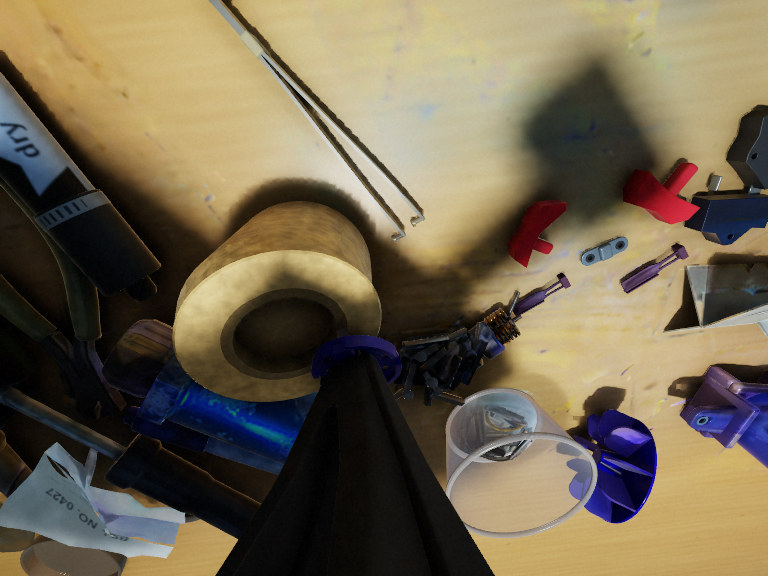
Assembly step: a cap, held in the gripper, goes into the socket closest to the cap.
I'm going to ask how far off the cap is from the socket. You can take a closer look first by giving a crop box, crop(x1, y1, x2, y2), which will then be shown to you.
crop(210, 140, 560, 490)
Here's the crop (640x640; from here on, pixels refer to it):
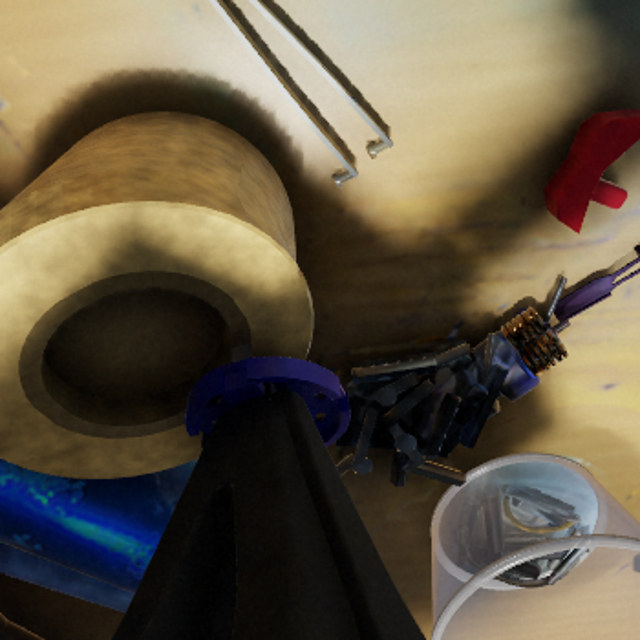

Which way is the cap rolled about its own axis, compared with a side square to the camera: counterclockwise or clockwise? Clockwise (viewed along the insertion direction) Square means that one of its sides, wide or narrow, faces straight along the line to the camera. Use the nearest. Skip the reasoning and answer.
Counterclockwise

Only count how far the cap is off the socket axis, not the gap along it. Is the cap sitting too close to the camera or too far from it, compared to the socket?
Too far

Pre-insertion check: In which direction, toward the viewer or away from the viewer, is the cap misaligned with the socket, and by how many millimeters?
Away from the viewer, 11 mm

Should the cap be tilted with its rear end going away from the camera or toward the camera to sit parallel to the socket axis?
Toward

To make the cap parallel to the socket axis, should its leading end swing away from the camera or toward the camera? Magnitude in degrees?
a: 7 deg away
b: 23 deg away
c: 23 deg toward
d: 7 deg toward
a

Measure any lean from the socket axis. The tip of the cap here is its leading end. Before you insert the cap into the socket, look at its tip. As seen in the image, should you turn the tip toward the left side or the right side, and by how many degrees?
The left side, 15 degrees
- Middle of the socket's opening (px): [142, 362]
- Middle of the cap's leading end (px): [267, 379]
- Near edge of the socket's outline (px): [115, 292]
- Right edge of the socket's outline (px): [232, 334]
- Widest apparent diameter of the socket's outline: 194 px
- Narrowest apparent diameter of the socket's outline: 134 px
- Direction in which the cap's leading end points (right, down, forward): [-0.07, -0.72, 0.69]
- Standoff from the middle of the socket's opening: 2 mm
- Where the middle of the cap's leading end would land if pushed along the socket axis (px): [265, 372]
